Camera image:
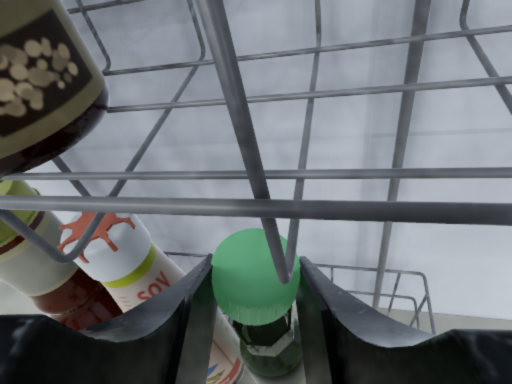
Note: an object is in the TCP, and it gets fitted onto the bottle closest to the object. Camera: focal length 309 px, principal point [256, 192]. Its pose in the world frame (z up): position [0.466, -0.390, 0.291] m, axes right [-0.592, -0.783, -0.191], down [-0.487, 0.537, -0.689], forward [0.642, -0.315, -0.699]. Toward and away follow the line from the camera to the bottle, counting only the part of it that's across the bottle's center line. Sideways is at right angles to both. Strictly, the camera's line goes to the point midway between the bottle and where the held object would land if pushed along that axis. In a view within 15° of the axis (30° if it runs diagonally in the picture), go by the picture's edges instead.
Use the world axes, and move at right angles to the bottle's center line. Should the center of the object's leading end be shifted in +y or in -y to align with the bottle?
+y
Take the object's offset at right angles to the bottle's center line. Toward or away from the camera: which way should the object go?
Toward the camera
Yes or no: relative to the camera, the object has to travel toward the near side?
Yes
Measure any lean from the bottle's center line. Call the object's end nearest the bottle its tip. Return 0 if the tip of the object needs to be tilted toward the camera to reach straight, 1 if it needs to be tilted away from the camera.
0
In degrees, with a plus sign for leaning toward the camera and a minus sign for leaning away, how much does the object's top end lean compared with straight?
+5°
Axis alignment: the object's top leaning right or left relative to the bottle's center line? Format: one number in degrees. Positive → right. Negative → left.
10
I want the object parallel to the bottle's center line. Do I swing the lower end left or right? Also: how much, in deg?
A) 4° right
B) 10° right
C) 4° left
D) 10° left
B
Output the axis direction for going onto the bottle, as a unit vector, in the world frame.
[0.00, 0.00, -1.00]
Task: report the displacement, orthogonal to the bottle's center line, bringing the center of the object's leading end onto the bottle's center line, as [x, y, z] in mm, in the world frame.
[-0.4, 2.6, 0.0]
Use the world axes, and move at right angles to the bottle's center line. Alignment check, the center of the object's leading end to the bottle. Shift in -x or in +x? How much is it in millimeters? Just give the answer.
-x, 0.4 mm
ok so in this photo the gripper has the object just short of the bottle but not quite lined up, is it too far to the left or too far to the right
too far to the right
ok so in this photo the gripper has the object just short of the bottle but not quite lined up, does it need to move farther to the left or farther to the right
farther to the left
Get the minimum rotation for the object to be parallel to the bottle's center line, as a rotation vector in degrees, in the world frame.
[-9, 7, 0]
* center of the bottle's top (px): [262, 314]
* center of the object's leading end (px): [255, 283]
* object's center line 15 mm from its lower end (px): [255, 265]
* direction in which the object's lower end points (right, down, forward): [-0.01, 0.70, 0.72]
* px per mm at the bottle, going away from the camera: 1.9
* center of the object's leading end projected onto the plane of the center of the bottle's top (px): [266, 310]
